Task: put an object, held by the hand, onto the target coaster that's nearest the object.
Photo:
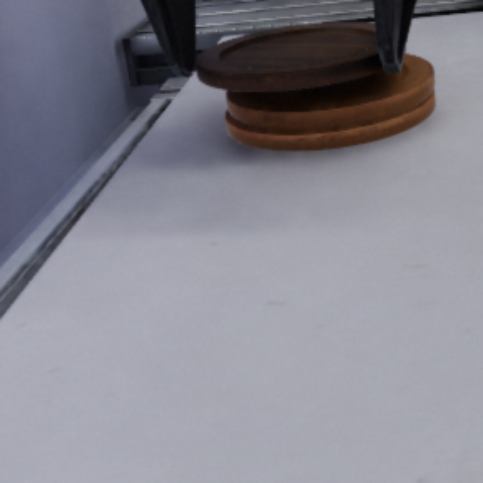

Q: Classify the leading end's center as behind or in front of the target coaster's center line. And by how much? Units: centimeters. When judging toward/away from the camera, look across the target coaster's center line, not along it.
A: Hard to tell from this view: probably between 0.10 cm in front and 1.10 cm behind. I'd look again from closer, or from another side.
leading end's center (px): (301,63)
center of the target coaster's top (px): (328,78)
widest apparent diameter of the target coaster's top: 210 px
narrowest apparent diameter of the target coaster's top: 57 px
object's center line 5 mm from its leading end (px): (300,51)
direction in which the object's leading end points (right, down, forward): [0.12, 0.92, 0.37]

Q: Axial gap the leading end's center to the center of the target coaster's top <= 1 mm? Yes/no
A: no
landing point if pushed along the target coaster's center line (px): (303,80)
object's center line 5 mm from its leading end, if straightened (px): (299,52)
